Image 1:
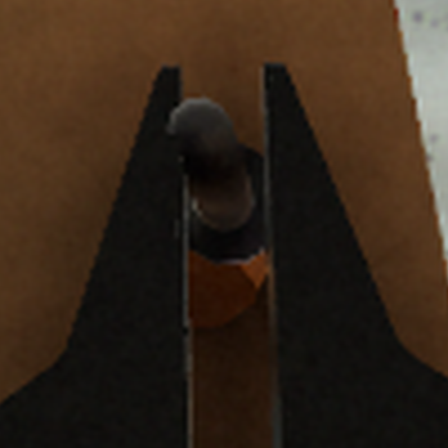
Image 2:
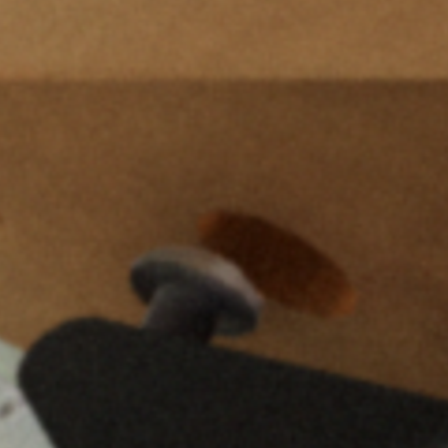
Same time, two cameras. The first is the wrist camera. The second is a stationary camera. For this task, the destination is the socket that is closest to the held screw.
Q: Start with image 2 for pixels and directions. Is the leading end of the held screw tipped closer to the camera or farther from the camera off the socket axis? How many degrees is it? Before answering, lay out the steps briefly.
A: If it were straight, the held screw would be seen about 67° from end-on
It's seen about 59° from end-on
Its rear end leans 67 - 59 = 8° closer to the camera, so its leading end points farther from the camera
Answer: 8° farther
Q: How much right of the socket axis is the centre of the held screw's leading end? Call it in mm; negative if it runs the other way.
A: -3.3
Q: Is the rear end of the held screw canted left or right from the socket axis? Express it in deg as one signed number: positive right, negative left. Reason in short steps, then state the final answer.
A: Leading end at [202, 272]
10 mm back along its center line: [151, 379]
If it were straight, that would be at [125, 370]
The difference has a component of 26.5 px right
At about 15.67 px/mm, that's 26.5 / 15.67 = 1.7 mm
Its rear end leans asin(1.7 / 10) = 10° that way, so its leading end points left
Answer: 10
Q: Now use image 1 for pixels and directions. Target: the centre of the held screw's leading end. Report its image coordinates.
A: [225, 208]
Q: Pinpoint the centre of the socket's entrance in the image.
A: [193, 256]
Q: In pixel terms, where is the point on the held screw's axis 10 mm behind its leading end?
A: [222, 174]
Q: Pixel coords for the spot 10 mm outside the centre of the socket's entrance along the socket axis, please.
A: [187, 197]
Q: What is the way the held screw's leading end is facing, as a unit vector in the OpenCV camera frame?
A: [0.04, 0.39, 0.92]
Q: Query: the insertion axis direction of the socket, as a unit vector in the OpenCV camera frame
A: [0.04, 0.59, 0.81]
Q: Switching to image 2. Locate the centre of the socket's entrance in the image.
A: [272, 263]
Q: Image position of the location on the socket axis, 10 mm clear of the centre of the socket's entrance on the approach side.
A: [196, 361]
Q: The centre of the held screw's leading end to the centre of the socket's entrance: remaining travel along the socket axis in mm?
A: 4.1 mm
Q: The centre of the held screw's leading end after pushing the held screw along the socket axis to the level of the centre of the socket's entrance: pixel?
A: [233, 234]
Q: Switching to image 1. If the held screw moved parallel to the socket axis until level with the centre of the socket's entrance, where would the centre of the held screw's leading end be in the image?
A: [226, 232]
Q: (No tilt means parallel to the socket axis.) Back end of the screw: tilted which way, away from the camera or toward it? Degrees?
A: Toward the camera, 13°
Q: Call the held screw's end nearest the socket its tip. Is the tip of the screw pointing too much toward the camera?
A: No
